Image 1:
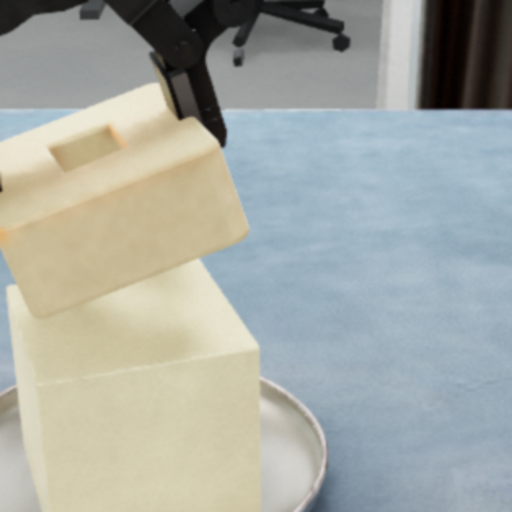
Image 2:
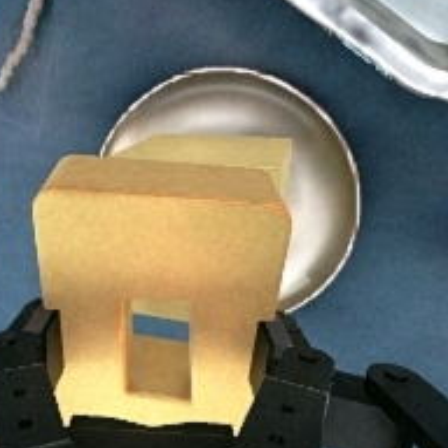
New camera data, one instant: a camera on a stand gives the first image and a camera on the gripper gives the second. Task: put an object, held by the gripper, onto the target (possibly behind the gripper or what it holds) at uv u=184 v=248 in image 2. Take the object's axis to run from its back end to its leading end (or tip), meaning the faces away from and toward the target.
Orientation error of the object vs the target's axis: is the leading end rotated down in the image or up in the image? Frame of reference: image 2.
up
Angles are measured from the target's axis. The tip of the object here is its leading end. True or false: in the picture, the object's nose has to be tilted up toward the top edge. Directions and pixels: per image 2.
False
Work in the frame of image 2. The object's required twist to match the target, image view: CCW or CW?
CCW
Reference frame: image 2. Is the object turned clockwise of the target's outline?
Yes.
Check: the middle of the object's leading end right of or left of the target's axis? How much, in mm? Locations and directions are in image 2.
left, 1.8 mm
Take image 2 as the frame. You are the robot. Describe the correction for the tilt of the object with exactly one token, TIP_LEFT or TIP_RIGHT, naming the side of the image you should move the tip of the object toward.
TIP_RIGHT
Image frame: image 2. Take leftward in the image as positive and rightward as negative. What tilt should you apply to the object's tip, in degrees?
-17°
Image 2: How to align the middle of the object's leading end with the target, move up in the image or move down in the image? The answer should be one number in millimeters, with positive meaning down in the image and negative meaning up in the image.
-7.7
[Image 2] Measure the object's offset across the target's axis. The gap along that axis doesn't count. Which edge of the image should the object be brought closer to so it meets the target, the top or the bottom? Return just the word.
top
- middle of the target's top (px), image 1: (125, 313)
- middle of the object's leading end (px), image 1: (122, 229)
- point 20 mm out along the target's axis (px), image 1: (122, 258)
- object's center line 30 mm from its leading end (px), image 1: (88, 145)
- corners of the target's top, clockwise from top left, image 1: (4, 284), (199, 256), (262, 346), (35, 383)
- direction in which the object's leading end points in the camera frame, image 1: [0.33, 0.86, 0.40]
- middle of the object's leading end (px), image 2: (159, 295)
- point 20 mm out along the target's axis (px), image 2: (169, 268)
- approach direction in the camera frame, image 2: [0.34, -0.35, 0.88]
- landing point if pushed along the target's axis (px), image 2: (179, 265)
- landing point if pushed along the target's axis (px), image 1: (126, 302)
